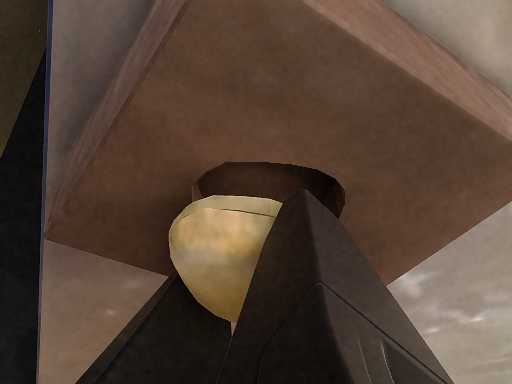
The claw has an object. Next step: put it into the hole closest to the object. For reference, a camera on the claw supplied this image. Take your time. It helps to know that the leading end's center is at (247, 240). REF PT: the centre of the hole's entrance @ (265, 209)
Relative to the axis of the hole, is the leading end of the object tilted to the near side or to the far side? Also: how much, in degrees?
far side, 7°
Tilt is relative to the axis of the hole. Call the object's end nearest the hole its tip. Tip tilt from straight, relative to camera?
7° away from the camera.
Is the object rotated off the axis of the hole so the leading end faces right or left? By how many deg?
right, 6°
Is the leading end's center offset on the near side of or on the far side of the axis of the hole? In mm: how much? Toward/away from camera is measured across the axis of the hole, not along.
far side, 0.4 mm
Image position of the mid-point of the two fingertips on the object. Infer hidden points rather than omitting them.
(258, 236)
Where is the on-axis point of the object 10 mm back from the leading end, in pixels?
(244, 283)
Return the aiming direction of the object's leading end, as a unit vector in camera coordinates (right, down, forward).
[0.04, -0.64, 0.76]
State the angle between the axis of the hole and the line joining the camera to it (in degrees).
49°
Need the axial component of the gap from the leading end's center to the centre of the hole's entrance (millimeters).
6.6 mm
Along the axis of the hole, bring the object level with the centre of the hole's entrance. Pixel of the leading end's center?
(245, 212)
